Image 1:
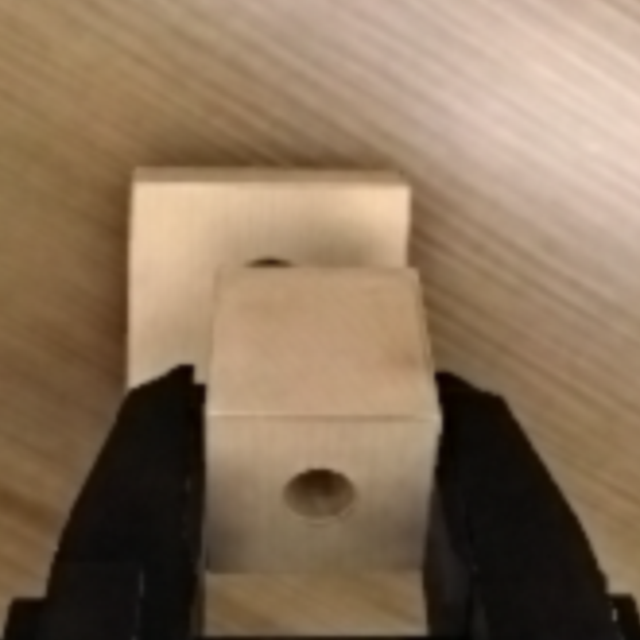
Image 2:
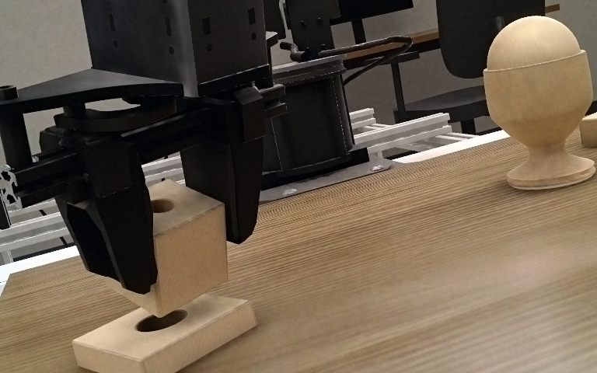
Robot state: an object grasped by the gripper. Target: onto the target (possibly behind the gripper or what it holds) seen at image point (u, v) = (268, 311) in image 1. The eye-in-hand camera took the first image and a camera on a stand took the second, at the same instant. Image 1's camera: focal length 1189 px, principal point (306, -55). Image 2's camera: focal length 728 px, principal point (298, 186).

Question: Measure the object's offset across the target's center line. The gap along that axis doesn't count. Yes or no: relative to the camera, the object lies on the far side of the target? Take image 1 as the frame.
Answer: Yes
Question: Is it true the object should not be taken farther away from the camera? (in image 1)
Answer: Yes
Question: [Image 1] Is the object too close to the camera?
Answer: No.
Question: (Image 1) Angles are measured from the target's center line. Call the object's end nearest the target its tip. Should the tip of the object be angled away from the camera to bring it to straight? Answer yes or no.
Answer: yes
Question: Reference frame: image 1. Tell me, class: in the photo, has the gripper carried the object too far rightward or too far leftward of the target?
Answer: It has carried it too far rightward.
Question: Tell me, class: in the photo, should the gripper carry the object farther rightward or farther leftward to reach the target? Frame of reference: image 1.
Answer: It should carry it farther leftward.
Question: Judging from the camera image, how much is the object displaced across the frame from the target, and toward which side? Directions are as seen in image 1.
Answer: 6.4 mm toward the right
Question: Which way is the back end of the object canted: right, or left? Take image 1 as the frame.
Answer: It's canted left.
